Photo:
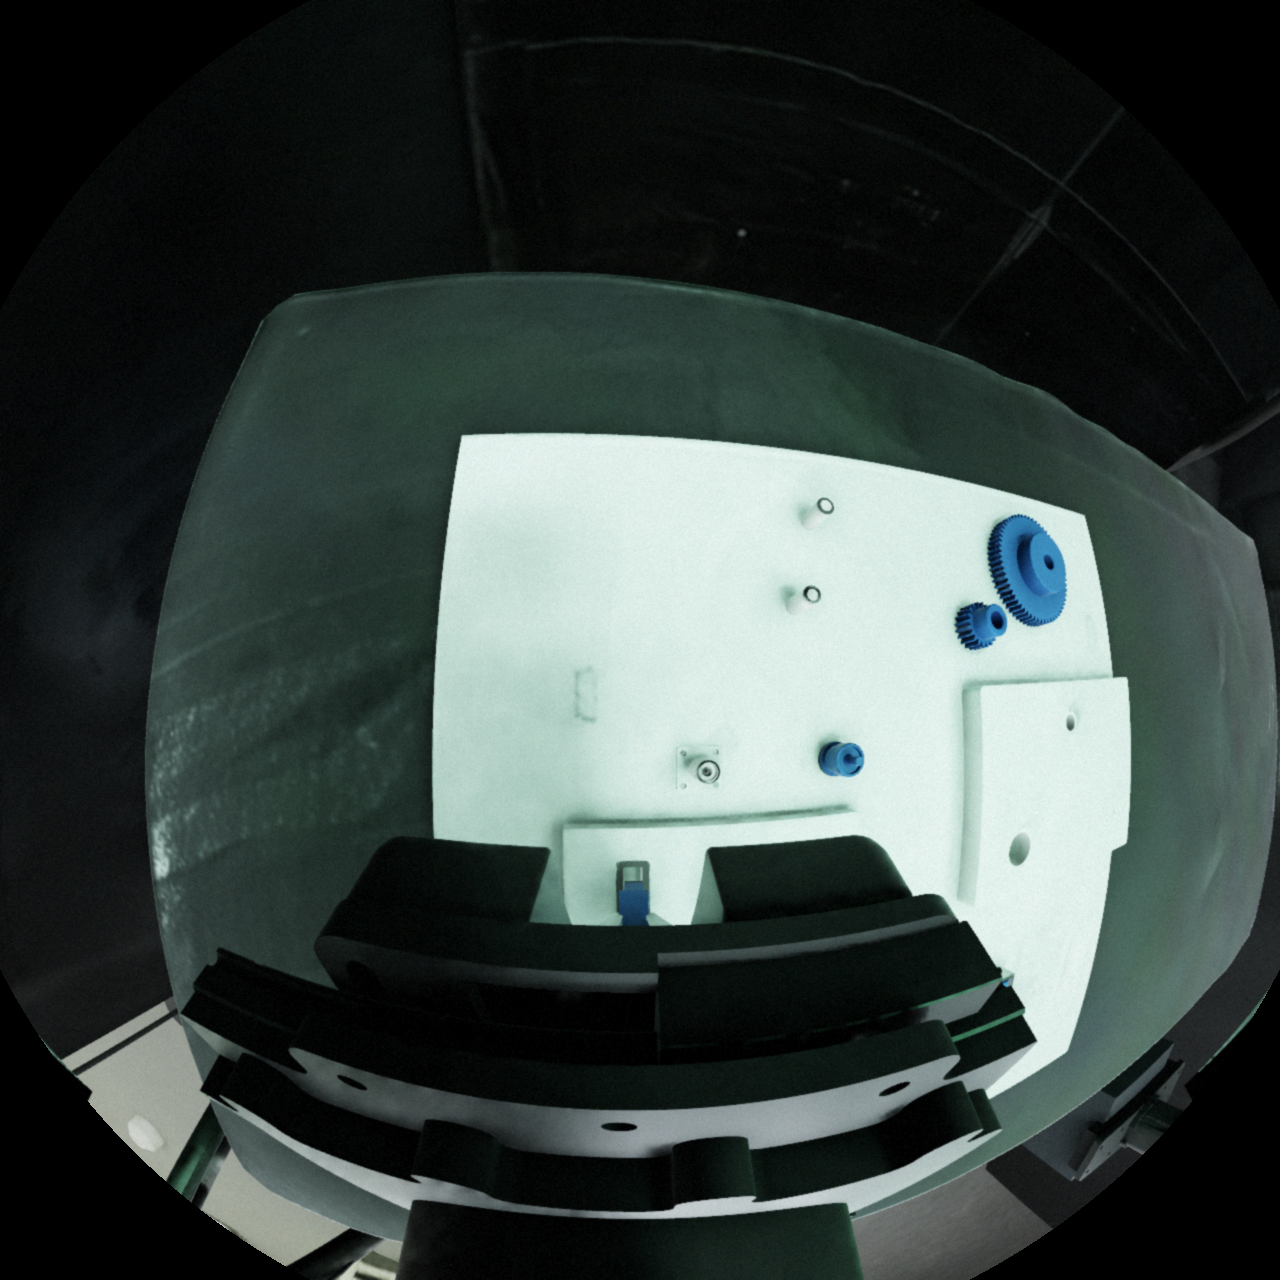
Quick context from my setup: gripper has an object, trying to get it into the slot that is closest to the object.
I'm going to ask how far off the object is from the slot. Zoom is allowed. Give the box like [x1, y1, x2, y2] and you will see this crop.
[570, 860, 680, 970]
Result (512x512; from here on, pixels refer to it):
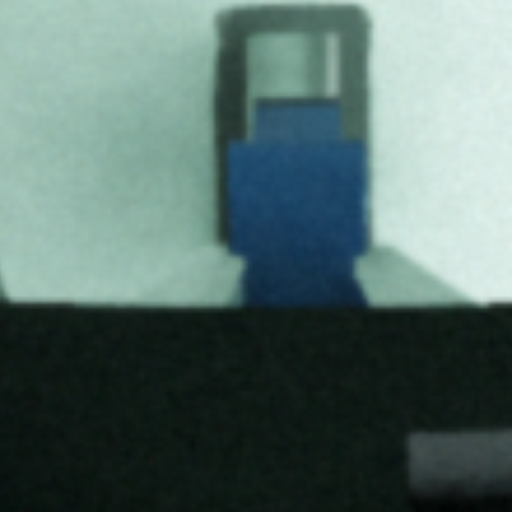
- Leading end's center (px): (299, 203)
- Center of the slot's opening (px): (293, 147)
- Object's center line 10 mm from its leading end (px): (299, 266)
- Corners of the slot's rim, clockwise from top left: (245, 33), (339, 31), (340, 256), (247, 259)
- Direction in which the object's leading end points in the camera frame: [-0.01, 0.04, 1.00]
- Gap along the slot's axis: 0.82 cm
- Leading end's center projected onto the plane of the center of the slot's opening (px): (290, 168)
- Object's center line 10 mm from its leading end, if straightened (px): (312, 249)

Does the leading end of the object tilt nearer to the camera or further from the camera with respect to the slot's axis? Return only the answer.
Nearer

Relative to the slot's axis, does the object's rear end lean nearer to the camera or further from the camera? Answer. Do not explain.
Further

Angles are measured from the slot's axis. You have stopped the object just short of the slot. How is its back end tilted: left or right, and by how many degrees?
Left, 6.6°

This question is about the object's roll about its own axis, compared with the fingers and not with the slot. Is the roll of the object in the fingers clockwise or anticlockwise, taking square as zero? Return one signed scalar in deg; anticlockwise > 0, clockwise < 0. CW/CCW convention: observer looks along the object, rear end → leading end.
0.8

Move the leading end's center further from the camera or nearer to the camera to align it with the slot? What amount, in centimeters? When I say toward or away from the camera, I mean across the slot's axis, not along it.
0.17 cm nearer

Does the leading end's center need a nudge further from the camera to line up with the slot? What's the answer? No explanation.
No

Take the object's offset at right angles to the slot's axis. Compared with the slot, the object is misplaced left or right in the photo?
Left

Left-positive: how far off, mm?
0.6 mm
